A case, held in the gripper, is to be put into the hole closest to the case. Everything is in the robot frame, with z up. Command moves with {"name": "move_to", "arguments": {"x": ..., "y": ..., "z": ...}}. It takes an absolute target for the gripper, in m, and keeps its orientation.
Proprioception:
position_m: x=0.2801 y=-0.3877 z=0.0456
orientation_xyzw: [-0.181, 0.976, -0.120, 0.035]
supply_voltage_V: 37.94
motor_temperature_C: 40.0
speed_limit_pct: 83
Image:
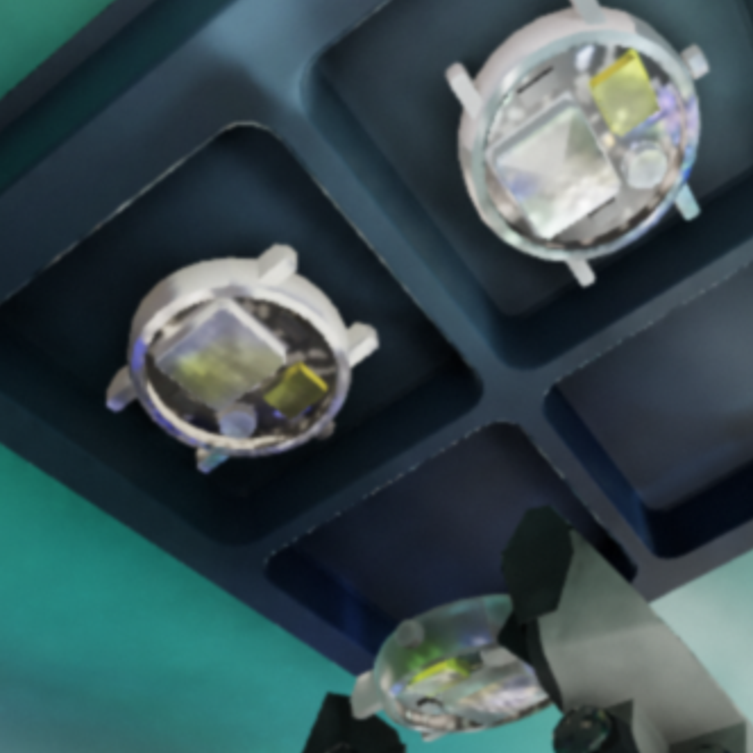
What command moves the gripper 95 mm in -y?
{"name": "move_to", "arguments": {"x": 0.2801, "y": -0.4827, "z": 0.0456}}
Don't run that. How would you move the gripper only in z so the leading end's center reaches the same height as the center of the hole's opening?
{"name": "move_to", "arguments": {"x": 0.2801, "y": -0.3877, "z": 0.0156}}
